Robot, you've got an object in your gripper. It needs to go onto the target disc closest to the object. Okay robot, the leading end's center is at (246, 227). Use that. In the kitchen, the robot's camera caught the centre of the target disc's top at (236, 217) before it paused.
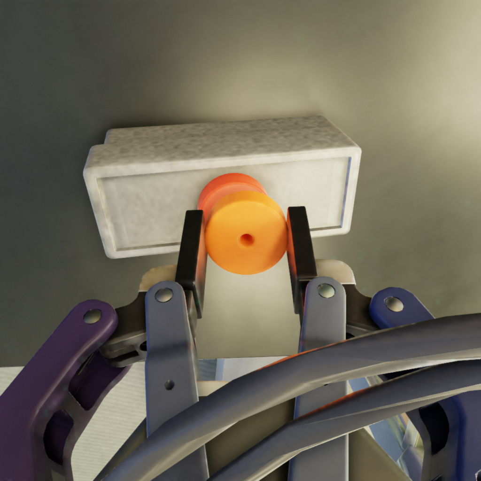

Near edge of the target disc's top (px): (225, 184)
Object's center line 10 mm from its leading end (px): (246, 238)
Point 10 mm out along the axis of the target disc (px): (239, 228)
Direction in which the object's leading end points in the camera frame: [0.00, -0.49, 0.87]
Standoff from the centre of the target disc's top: 13 mm
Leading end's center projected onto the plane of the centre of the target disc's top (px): (241, 213)
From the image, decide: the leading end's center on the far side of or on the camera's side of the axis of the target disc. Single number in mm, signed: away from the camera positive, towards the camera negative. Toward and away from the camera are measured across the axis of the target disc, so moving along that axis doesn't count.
-1
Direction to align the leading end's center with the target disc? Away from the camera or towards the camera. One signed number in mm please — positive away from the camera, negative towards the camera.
1
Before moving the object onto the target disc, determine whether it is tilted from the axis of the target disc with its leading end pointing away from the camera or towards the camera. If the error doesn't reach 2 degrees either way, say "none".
Away
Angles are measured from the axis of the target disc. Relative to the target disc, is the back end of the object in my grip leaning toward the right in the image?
No
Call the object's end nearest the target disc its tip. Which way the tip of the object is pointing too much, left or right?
It points too much to the right.
